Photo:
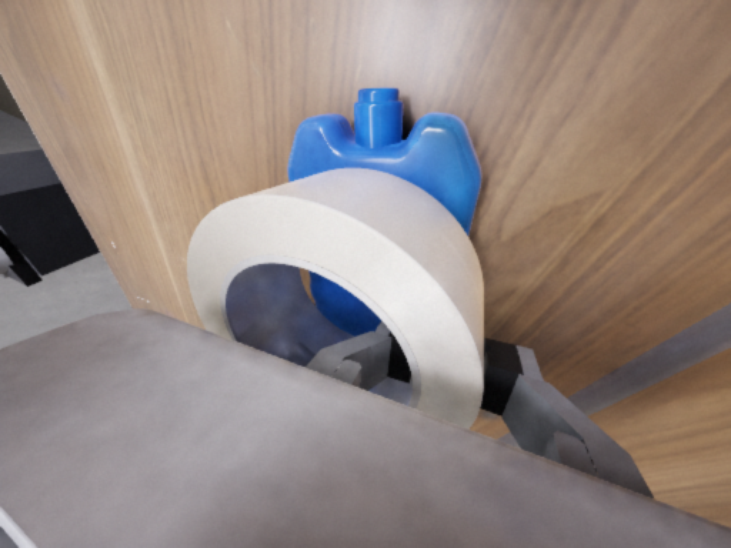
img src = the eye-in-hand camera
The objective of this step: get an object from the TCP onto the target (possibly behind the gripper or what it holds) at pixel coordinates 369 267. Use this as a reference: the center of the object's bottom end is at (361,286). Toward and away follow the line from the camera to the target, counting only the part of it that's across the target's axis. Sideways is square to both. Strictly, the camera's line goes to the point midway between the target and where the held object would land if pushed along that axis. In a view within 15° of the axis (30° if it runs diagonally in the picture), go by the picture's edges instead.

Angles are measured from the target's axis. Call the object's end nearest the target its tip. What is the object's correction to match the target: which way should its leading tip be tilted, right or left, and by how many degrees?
Left, 3.6 degrees

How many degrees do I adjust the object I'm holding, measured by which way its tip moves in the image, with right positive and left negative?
-3.6°

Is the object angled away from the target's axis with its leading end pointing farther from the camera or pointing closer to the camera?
Farther

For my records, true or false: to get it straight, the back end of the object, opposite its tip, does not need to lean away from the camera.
False

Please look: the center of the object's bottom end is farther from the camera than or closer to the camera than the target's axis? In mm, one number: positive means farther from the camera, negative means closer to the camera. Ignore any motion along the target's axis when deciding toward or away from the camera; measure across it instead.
+9.4

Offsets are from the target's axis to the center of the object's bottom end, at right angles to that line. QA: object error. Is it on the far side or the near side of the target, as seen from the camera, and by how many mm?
Far side, 9.4 mm
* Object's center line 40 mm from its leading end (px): (322,339)
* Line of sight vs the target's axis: 38.5°
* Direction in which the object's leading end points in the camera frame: [0.38, -0.48, 0.79]
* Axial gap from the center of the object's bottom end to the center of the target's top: 5.6 mm
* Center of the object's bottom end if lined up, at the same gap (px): (366,273)
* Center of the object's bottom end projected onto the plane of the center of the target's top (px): (365,280)
